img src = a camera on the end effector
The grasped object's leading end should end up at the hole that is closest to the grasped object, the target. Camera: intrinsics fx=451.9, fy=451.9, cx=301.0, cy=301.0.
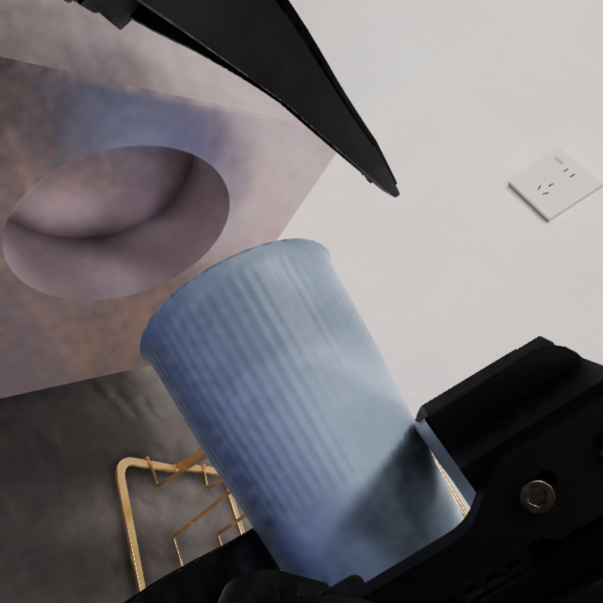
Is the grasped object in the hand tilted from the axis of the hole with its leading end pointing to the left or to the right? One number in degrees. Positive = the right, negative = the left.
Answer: -2

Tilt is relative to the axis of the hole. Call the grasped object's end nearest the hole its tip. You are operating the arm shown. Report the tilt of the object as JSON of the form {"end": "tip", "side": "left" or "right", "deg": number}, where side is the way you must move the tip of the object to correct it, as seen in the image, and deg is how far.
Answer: {"end": "tip", "side": "right", "deg": 2}

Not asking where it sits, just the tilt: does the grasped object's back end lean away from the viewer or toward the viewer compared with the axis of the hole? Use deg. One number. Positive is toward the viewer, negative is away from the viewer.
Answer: -1

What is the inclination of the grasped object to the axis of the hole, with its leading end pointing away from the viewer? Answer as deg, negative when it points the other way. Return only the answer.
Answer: -1

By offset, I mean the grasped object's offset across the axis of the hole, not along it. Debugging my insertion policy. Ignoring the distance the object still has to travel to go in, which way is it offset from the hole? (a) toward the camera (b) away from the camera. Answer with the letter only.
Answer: b

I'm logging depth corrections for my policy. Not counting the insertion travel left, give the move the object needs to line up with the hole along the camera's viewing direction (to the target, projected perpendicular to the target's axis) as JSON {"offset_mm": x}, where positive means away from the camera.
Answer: {"offset_mm": -18}

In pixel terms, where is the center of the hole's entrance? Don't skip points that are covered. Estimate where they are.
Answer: [129, 234]

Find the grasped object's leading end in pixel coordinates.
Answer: [241, 308]

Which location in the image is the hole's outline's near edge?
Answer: [81, 157]

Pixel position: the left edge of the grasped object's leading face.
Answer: [144, 358]

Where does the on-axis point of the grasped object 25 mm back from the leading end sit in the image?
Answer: [270, 359]

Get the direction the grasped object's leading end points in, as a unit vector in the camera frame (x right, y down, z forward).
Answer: [-0.51, -0.79, 0.35]

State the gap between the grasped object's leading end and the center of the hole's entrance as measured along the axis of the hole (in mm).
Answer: 42

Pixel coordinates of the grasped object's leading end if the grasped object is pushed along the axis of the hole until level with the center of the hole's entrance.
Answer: [201, 233]
